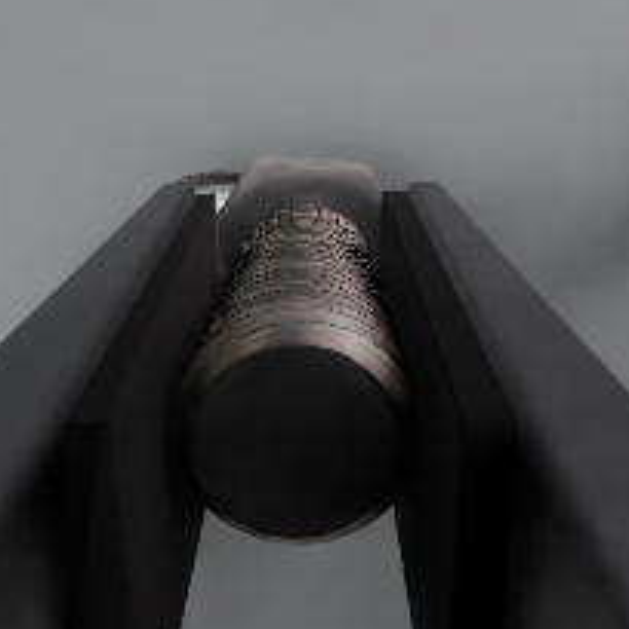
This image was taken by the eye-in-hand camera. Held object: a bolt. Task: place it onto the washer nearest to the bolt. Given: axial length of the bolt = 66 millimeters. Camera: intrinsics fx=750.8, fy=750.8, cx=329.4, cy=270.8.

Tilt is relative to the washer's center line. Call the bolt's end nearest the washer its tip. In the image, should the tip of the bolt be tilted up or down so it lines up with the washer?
down
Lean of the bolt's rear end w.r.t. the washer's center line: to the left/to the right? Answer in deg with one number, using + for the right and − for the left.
4.1
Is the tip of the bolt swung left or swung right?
It's swung left.
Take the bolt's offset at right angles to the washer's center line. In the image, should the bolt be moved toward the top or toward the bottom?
Bottom
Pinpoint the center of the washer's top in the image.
(219, 281)
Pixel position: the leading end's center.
(305, 251)
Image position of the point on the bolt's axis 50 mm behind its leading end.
(300, 366)
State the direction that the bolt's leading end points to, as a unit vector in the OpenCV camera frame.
[-0.02, -0.24, 0.97]
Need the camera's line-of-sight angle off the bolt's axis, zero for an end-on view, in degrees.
12.4°
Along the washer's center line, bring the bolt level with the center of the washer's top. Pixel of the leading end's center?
(307, 251)
